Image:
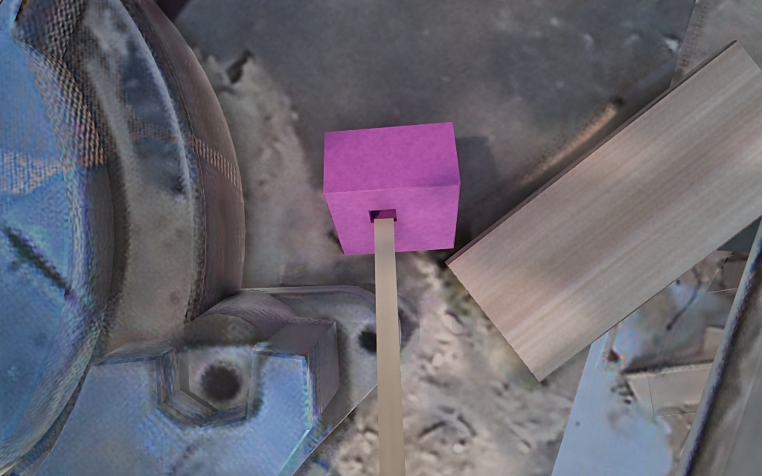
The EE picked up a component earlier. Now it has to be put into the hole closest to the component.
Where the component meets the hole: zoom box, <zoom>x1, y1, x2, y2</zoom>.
<zoom>330, 190, 430, 290</zoom>
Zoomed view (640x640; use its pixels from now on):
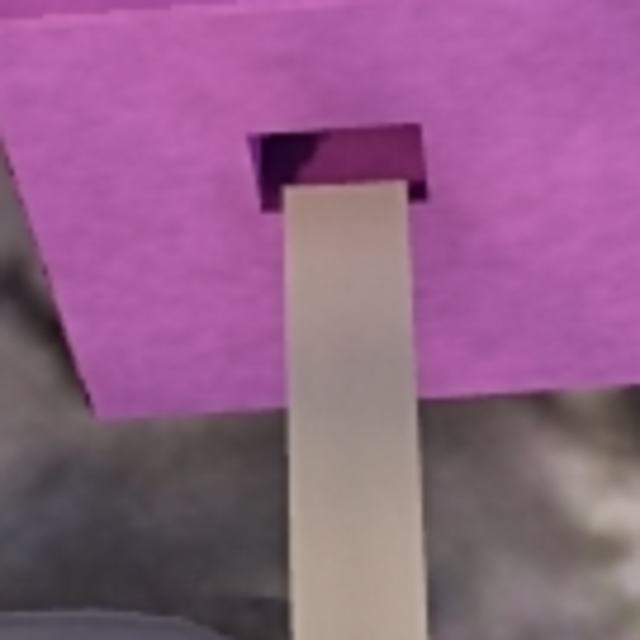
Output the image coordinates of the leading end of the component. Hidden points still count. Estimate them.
(347,214)
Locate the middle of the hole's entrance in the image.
(339,168)
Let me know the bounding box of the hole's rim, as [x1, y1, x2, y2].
[246, 122, 429, 212]
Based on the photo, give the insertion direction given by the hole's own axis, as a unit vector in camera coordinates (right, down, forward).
[-0.03, -0.88, 0.47]
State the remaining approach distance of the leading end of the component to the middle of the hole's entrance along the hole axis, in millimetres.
2.4 mm
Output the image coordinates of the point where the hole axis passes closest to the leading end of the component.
(341,201)
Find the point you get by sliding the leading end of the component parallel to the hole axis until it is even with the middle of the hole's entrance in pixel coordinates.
(345,182)
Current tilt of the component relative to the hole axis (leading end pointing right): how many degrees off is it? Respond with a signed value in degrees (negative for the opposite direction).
0
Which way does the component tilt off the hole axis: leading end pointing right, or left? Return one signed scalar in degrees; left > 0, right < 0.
0
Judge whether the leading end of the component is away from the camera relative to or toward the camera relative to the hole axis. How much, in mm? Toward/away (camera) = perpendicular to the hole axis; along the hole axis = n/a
1.8 mm away
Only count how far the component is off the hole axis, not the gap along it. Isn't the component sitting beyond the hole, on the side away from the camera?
Yes
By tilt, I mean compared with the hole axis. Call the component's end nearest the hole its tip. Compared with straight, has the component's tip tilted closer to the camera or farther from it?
Farther from the camera.
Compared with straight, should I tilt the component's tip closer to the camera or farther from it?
Closer to the camera.
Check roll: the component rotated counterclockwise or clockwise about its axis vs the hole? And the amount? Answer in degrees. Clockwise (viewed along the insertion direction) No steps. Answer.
2° clockwise
